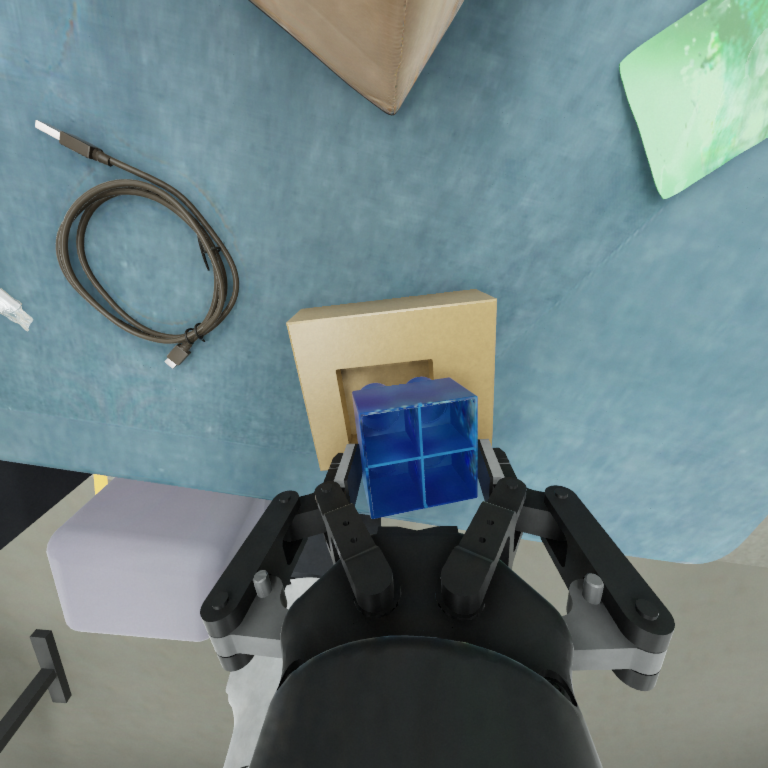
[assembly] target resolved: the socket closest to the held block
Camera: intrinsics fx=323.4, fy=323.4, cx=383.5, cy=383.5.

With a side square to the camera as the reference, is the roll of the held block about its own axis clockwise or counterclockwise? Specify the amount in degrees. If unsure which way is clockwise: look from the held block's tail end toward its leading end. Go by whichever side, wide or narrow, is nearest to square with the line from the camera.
24° clockwise

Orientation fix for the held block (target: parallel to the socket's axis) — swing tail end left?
yes

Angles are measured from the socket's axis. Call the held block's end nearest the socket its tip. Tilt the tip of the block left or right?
Right

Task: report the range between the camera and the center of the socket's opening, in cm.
23.5 cm

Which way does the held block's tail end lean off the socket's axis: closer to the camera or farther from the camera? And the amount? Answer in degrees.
6° closer

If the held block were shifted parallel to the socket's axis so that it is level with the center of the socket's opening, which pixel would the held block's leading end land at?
(397, 413)

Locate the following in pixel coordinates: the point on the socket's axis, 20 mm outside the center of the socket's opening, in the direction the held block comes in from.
(390, 421)

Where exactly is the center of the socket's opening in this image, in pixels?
(388, 407)

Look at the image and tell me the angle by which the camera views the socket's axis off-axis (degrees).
28

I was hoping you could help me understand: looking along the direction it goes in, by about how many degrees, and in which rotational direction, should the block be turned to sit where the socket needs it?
2° counterclockwise

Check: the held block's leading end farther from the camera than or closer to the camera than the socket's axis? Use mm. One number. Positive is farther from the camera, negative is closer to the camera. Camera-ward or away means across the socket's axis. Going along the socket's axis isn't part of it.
+5.7

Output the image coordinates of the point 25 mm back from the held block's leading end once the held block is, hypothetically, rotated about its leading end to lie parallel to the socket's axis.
(401, 437)

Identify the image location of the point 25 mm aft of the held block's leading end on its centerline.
(407, 432)

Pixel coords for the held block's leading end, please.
(398, 418)

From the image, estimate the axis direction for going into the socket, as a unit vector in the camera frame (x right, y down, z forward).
[-0.03, -0.40, 0.92]
